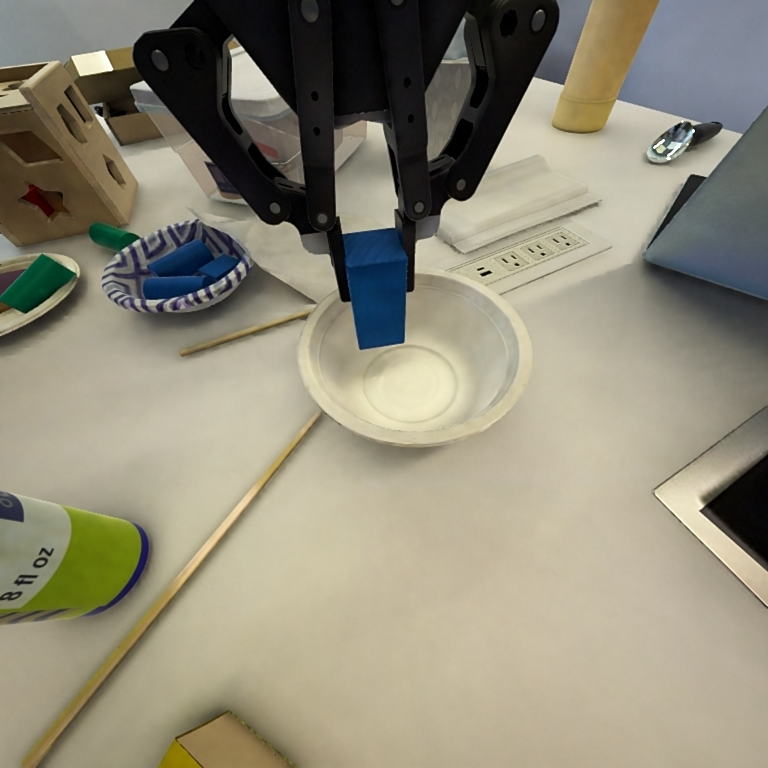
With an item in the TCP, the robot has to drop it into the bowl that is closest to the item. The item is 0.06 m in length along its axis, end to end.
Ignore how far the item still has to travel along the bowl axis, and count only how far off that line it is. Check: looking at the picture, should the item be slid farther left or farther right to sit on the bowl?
Farther right
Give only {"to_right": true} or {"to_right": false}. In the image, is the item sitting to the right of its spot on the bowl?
{"to_right": false}
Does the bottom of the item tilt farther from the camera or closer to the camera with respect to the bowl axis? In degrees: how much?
closer, 0.3°
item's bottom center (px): (378, 330)
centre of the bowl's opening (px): (412, 337)
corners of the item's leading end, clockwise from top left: (353, 318), (395, 312), (405, 343), (358, 351)
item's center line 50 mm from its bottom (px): (373, 263)
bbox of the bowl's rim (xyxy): [310, 273, 518, 431]
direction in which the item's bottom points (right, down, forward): [0.03, 0.56, 0.83]
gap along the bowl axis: 0.7 cm
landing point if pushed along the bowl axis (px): (378, 338)
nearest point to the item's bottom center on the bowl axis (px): (412, 330)
